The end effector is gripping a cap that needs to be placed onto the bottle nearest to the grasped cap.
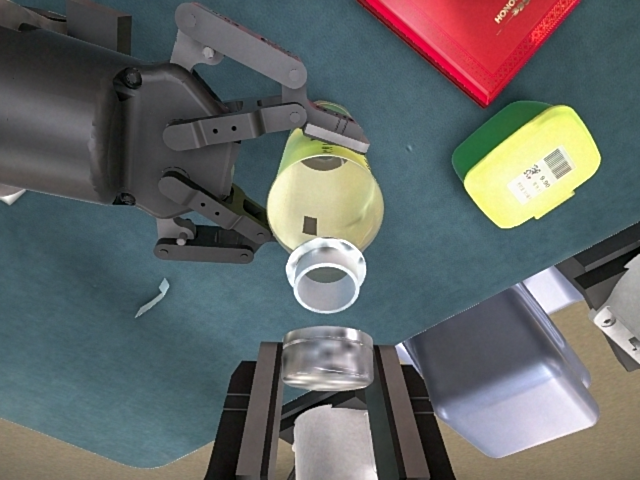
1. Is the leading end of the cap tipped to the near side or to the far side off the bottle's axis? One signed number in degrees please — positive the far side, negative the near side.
-23

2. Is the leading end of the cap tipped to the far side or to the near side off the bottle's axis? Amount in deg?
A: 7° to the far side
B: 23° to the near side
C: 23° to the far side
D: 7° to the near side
B

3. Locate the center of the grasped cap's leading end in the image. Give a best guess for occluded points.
[327, 340]

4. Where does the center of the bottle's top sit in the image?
[326, 290]

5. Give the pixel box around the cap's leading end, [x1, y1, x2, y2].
[282, 325, 372, 353]

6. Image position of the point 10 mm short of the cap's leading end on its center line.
[327, 374]

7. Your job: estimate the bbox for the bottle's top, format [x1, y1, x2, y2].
[293, 263, 359, 313]

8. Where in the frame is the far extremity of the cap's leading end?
[328, 353]

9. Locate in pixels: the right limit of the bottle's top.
[360, 289]

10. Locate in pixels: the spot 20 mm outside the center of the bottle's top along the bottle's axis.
[327, 331]

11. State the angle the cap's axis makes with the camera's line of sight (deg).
73

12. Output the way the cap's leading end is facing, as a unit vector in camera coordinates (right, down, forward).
[0.02, -0.83, 0.56]

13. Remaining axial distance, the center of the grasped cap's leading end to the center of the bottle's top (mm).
24.0 mm

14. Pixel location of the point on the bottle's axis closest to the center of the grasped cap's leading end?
[328, 341]

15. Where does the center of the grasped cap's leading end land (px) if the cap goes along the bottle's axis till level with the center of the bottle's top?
[325, 289]
